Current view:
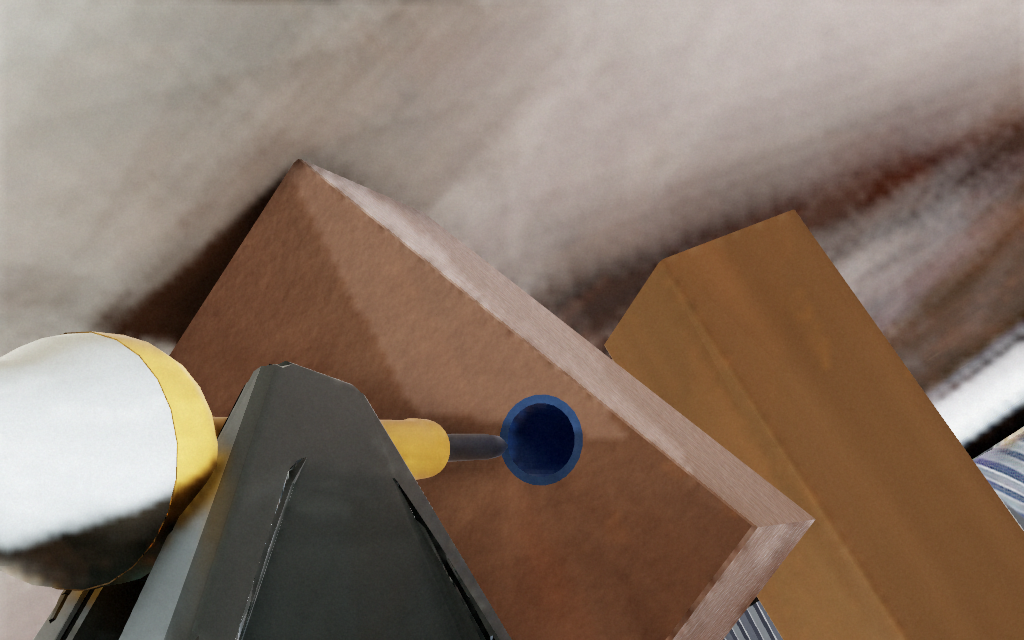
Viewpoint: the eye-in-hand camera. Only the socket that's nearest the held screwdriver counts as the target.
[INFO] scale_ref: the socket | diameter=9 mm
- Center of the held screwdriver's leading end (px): (505, 446)
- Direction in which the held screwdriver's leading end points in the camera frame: [0.39, 0.09, 0.92]
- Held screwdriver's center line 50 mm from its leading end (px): (254, 453)
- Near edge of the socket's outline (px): (574, 442)
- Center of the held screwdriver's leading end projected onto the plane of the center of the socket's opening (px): (521, 447)
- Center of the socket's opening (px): (540, 439)
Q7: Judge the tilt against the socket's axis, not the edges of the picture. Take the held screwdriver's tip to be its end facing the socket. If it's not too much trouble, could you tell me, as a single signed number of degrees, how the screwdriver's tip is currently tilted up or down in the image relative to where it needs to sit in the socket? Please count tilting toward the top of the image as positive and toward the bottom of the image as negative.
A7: +2°
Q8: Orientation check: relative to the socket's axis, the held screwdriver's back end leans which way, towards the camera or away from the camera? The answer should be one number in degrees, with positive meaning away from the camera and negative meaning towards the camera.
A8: -2
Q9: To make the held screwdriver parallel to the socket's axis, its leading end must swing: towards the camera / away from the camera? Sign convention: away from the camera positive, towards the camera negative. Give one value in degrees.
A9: -2
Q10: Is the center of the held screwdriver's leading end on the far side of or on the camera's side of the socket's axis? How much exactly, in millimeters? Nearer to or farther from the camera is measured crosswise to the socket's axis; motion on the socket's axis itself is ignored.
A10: Far side, 2 mm
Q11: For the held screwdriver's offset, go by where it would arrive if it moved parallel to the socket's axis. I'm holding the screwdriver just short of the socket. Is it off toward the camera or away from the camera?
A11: It's off away from the camera.
